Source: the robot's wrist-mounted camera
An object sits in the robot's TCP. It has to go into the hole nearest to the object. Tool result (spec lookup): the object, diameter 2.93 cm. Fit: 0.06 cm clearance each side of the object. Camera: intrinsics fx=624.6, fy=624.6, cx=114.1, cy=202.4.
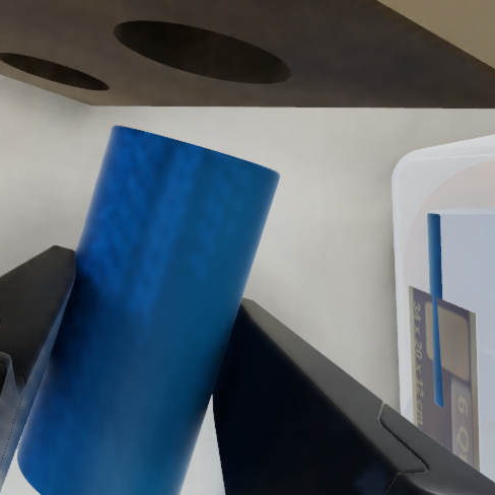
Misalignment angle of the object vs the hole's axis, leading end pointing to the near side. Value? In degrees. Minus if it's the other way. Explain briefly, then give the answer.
Leading end at [195, 149]
50 mm back along its center line: [112, 423]
If it were straight, that would be at [117, 432]
The difference has a component of 6.3 px to the far side
At about 2.1 px/mm, that's 6.3 / 2.1 = 3.0 mm
Its back end leans asin(3.0 / 50) = 3° that way, so its leading end points to the near side
Final answer: +3
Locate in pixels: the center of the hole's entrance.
[200, 55]
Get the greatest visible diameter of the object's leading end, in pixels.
175
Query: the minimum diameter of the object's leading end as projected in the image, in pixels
8
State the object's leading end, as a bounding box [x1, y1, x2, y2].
[113, 124, 280, 173]
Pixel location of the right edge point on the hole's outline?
[289, 77]
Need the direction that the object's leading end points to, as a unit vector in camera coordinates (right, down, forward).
[0.28, -0.96, -0.08]
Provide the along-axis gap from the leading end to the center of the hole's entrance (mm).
15.3
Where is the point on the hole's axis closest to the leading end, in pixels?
[176, 143]
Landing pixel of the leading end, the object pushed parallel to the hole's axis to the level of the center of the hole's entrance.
[219, 61]
